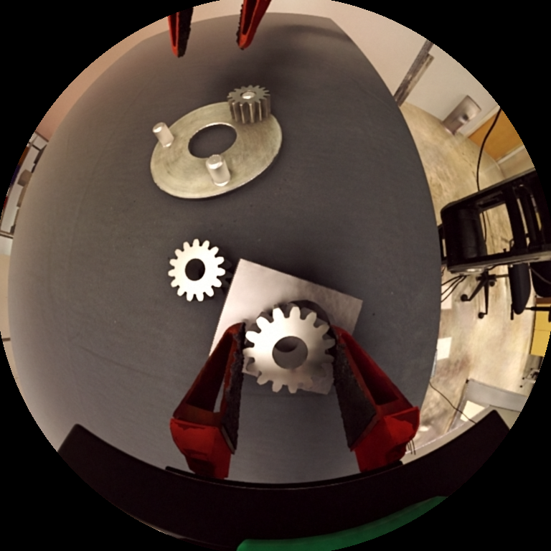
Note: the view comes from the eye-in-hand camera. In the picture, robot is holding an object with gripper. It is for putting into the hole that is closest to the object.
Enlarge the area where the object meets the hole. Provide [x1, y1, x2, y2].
[220, 230, 410, 420]
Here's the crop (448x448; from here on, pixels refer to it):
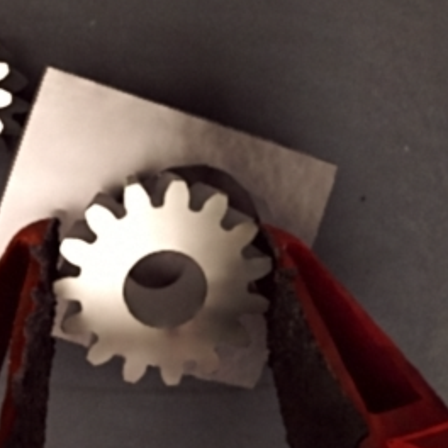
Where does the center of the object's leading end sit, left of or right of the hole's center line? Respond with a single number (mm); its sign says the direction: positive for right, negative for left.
-9.8
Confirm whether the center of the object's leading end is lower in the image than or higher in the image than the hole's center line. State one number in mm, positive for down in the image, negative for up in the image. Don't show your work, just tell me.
1.1
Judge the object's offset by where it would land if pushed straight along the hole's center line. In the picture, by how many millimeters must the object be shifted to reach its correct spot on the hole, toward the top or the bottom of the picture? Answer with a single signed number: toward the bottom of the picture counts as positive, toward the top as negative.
-1.1 mm
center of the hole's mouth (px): (194, 251)
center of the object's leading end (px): (155, 258)
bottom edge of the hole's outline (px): (192, 331)
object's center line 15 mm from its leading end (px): (160, 275)
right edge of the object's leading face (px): (242, 255)
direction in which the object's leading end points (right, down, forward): [-0.01, 0.09, 1.00]
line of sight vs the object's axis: 14 degrees
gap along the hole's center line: 2.5 mm
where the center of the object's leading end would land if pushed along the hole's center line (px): (155, 256)
